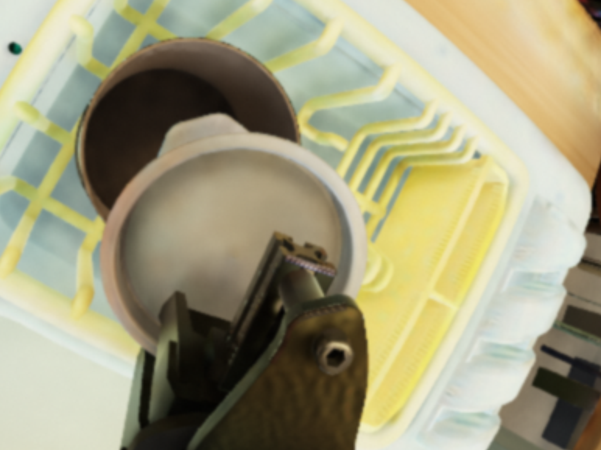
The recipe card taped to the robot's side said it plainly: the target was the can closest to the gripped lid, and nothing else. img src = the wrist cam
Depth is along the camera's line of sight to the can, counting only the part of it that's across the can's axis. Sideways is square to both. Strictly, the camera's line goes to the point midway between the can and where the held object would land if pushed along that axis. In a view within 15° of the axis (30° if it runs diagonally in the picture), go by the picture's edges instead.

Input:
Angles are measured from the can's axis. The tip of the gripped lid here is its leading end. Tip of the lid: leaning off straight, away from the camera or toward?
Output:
Away
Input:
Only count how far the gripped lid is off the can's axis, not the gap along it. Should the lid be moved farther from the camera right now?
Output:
No
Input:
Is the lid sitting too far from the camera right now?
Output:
Yes
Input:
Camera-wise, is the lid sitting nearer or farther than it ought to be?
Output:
farther
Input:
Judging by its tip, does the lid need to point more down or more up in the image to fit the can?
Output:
down
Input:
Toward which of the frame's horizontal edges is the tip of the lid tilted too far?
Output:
Toward the top edge
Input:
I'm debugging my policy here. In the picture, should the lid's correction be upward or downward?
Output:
Upward
